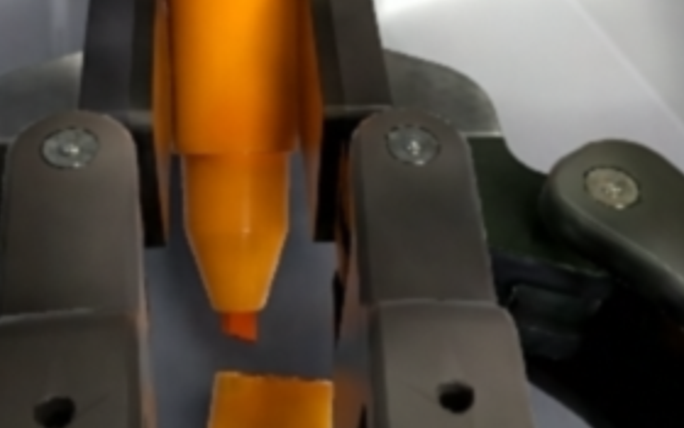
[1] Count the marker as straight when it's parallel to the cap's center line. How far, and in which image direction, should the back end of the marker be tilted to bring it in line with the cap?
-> 6.2° to the right

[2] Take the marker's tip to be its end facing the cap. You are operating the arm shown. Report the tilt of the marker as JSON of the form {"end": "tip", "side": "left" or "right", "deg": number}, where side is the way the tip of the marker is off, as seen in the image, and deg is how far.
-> {"end": "tip", "side": "right", "deg": 6.2}

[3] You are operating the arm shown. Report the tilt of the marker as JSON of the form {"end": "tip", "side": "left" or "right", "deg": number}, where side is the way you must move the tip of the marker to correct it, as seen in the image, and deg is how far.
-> {"end": "tip", "side": "left", "deg": 6.2}

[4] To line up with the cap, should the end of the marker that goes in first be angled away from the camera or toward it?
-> toward

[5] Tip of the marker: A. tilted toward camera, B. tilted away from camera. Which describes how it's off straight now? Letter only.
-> B

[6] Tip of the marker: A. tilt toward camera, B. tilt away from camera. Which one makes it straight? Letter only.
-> A

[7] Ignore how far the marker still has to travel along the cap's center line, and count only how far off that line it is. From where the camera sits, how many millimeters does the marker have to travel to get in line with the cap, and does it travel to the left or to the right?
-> 4.8 mm, to the right
